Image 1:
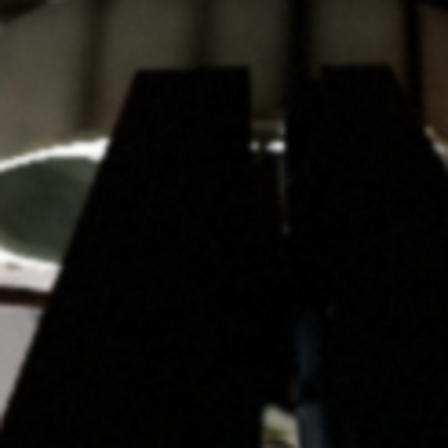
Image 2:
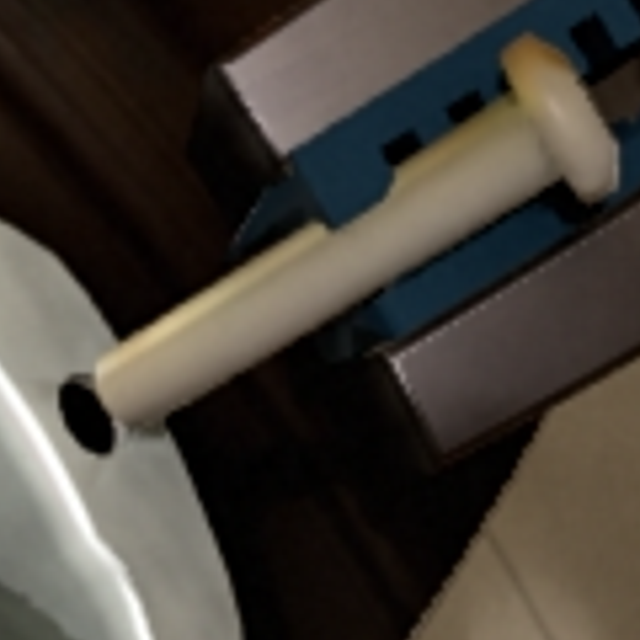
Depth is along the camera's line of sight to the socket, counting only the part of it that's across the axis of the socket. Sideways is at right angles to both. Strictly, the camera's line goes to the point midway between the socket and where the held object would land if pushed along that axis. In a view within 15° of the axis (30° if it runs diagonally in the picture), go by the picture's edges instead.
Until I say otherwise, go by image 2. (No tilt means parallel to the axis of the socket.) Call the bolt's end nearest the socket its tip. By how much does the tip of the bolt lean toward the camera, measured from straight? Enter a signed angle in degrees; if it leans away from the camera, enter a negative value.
20°
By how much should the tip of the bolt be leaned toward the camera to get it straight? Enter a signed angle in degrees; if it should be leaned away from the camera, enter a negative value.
-20°
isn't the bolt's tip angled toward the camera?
yes
